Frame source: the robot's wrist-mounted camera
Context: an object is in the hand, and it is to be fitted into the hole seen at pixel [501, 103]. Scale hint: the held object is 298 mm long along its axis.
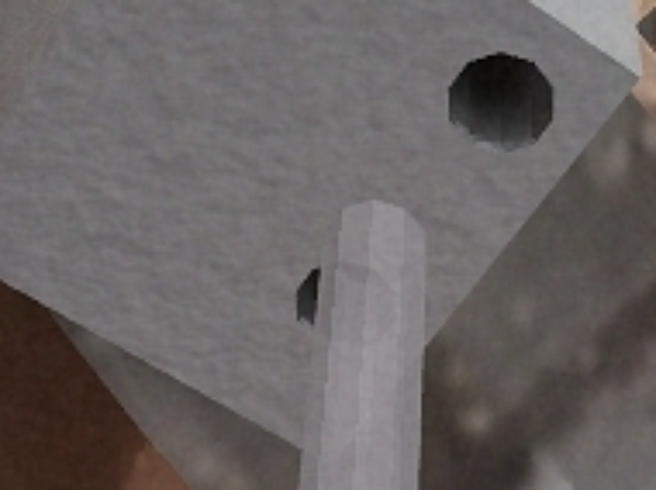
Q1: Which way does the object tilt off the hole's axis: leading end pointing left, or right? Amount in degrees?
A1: 1 degree right
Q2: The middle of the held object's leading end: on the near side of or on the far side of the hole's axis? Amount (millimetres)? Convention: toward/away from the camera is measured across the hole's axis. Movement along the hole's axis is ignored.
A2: 2.8 mm to the far side
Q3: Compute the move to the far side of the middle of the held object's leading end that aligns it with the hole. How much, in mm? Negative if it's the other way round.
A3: -2.8
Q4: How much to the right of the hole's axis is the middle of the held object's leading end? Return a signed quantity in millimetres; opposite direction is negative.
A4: -8.9
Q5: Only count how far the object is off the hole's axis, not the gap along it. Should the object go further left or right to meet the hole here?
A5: right
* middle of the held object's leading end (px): (375, 244)
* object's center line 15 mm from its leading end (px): (367, 362)
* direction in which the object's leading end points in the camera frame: [-0.04, -0.65, 0.76]
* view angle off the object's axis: 29 degrees
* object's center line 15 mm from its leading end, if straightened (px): (371, 361)
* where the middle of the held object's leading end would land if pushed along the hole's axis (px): (379, 138)
